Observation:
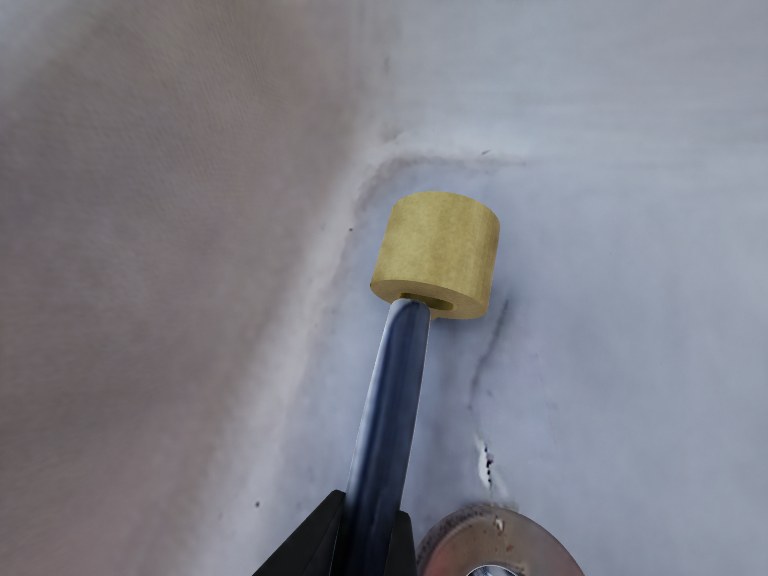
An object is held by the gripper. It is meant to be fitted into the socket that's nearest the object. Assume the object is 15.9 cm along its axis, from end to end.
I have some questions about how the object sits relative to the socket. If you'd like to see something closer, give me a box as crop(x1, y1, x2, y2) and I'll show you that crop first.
crop(310, 270, 570, 530)
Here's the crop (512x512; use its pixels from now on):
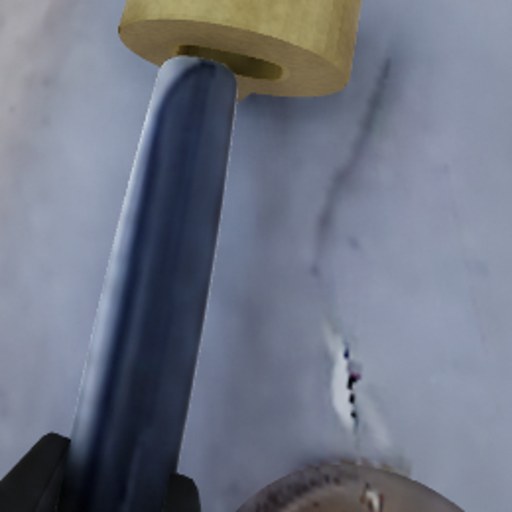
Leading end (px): (202, 60)
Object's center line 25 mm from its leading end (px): (168, 225)
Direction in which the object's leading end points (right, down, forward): [0.22, -0.92, 0.33]
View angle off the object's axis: 72°
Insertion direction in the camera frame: [0.25, -0.93, 0.27]
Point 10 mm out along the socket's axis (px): (214, 123)
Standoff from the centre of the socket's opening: 1.5 mm
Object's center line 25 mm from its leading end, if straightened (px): (163, 224)
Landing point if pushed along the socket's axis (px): (204, 51)

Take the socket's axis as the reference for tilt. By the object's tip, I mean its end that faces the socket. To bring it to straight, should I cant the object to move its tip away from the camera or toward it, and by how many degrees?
Tip toward the camera, 3°

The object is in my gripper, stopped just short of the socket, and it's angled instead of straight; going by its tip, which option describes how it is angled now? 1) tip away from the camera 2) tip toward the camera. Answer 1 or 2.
1

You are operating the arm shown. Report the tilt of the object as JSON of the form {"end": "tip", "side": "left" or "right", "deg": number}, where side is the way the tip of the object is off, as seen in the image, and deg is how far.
{"end": "tip", "side": "left", "deg": 2}

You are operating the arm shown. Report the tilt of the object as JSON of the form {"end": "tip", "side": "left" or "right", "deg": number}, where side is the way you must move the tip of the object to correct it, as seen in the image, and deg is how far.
{"end": "tip", "side": "right", "deg": 2}

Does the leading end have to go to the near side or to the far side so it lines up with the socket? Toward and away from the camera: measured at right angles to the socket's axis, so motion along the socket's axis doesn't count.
Far side

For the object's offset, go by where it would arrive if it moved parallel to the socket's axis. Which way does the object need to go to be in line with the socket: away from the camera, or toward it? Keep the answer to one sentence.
It needs to go away from the camera.

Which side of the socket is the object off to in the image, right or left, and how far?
Left, 4.0 mm

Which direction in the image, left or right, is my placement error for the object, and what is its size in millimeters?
Left, 4.0 mm
